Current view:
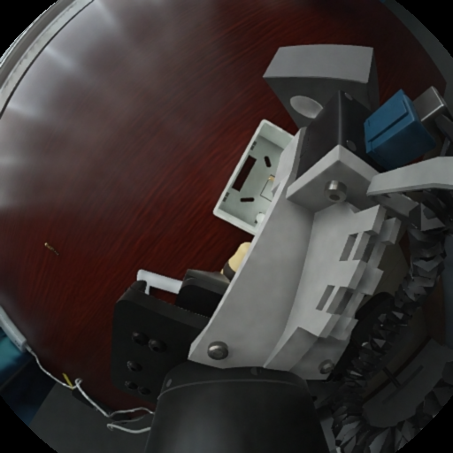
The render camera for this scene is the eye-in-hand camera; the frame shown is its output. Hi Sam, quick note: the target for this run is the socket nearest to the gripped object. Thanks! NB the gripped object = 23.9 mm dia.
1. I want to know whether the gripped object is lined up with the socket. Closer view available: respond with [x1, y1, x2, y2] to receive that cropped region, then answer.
[223, 70, 453, 300]
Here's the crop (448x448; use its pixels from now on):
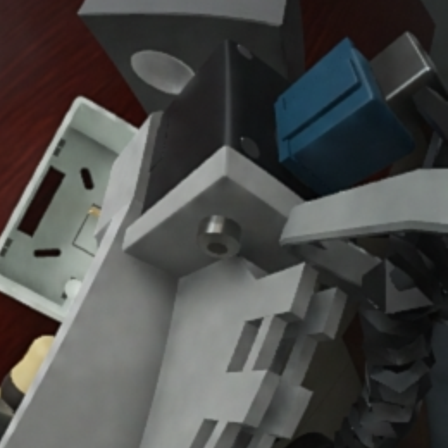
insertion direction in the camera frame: [0.42, -0.90, -0.15]
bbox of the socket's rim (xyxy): [134, 52, 194, 92]
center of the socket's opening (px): (163, 73)
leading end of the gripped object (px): (59, 342)
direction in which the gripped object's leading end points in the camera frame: [0.38, -0.84, -0.39]
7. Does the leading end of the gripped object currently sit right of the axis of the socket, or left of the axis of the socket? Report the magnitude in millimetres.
right, 6 mm
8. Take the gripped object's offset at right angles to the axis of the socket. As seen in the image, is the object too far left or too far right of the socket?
Too far right
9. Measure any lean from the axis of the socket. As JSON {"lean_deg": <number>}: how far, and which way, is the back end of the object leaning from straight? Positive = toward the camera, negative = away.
{"lean_deg": -14}
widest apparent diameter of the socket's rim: 65 px
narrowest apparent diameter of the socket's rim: 33 px
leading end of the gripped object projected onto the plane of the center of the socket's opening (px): (177, 79)
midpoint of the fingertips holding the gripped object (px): (15, 414)
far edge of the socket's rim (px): (158, 88)
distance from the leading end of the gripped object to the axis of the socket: 6 mm
